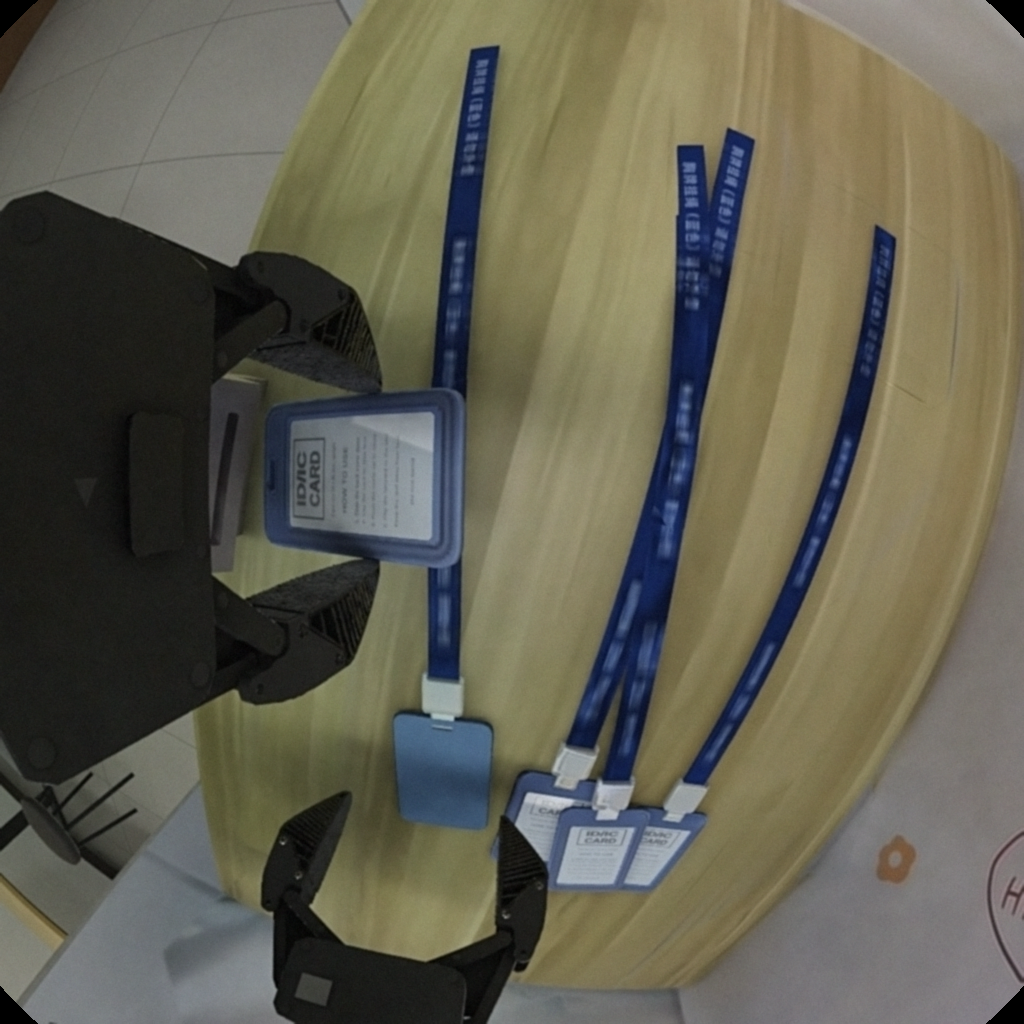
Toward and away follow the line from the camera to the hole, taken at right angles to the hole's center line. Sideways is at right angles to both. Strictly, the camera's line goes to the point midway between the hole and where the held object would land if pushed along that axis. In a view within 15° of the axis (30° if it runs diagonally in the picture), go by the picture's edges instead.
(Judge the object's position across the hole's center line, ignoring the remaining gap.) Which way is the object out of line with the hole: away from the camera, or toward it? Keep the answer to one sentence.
It is out of line away from the camera.
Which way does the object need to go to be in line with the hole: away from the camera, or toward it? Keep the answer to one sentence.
It needs to go toward the camera.
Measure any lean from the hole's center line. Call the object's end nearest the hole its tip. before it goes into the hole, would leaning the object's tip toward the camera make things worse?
yes
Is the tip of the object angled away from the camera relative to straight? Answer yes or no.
no
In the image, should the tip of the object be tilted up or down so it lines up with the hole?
up
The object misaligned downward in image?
No
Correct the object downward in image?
Yes
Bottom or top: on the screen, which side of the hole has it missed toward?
top
